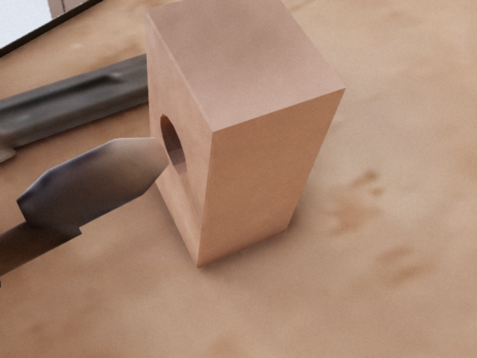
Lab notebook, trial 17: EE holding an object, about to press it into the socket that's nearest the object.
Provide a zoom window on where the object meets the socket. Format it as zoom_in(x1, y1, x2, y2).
zoom_in(0, 20, 270, 290)
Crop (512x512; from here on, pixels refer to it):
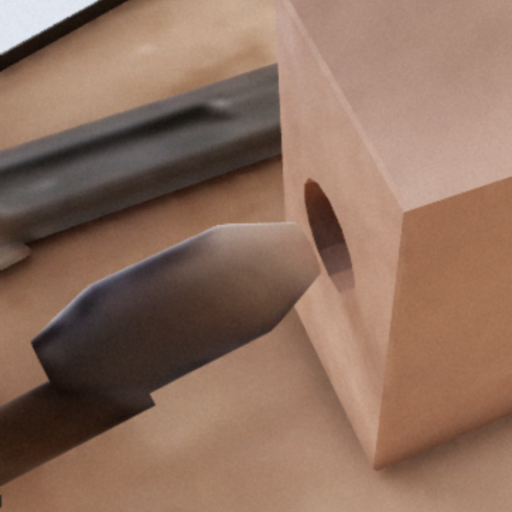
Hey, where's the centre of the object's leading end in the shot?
[306, 248]
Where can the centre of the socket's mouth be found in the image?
[328, 240]
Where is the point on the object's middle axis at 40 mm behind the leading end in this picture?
[58, 373]
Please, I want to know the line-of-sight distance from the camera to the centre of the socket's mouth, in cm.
15.5 cm
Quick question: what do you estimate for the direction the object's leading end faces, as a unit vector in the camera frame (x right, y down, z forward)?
[0.83, -0.46, 0.31]
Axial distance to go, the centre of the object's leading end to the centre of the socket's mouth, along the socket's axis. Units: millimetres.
3.3 mm
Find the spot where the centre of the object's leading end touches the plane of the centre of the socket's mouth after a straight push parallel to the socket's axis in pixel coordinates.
[326, 241]
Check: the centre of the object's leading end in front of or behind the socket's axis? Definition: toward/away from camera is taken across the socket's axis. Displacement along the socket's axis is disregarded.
behind
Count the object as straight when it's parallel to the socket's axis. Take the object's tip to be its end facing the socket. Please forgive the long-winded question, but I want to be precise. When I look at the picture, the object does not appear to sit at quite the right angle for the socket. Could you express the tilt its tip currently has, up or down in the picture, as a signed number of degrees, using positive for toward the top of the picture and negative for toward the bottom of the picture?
+8°
